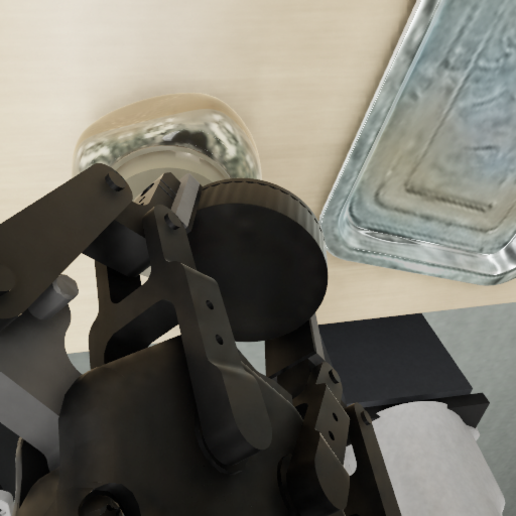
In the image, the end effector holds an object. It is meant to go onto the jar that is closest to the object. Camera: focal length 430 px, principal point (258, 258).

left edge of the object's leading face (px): (166, 251)
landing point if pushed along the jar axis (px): (239, 227)
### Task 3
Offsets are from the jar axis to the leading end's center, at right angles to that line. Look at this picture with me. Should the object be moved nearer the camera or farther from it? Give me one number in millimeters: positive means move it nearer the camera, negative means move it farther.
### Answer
+3.1 mm
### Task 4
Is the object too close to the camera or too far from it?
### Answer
Too far
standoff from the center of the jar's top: 18.2 mm
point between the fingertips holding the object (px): (236, 257)
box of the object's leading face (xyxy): [165, 178, 325, 310]
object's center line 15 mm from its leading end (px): (241, 274)
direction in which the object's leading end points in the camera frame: [0.06, -0.57, 0.82]
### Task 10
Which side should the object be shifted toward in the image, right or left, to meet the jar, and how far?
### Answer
Left, 28.9 mm
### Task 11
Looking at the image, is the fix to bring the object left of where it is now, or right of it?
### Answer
The fix is to bring it left.
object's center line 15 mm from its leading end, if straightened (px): (250, 274)
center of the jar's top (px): (170, 228)
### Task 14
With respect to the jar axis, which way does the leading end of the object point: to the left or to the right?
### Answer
right
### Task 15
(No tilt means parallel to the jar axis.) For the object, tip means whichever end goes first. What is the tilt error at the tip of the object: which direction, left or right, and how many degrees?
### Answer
Right, 13°
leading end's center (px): (244, 251)
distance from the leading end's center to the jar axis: 29.1 mm
